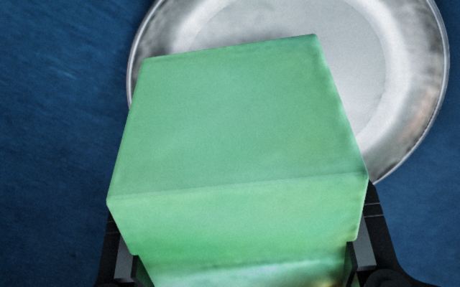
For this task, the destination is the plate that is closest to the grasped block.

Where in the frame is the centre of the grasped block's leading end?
(236, 115)
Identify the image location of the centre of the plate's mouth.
(284, 105)
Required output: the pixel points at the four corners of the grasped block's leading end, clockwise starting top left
(139, 49), (317, 32), (311, 166), (176, 175)
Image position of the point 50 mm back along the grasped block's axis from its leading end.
(236, 207)
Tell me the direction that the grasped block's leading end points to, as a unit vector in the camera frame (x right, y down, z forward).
[0.01, -0.68, 0.73]
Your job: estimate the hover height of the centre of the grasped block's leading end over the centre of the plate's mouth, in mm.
6.3 mm
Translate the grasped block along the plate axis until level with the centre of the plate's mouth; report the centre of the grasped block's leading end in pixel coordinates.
(236, 107)
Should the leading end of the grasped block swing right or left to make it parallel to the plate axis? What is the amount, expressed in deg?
Left, 1°
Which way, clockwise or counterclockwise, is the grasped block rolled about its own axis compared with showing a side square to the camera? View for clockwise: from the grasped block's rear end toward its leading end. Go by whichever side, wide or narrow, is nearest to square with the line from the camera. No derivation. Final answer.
Counterclockwise
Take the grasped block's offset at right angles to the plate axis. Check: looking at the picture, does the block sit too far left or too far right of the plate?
Too far left
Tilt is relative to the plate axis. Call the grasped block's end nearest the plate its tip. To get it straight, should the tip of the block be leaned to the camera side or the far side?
Lean it 6° to the far side.
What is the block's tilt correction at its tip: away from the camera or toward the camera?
The tip needs 6° away from the camera.
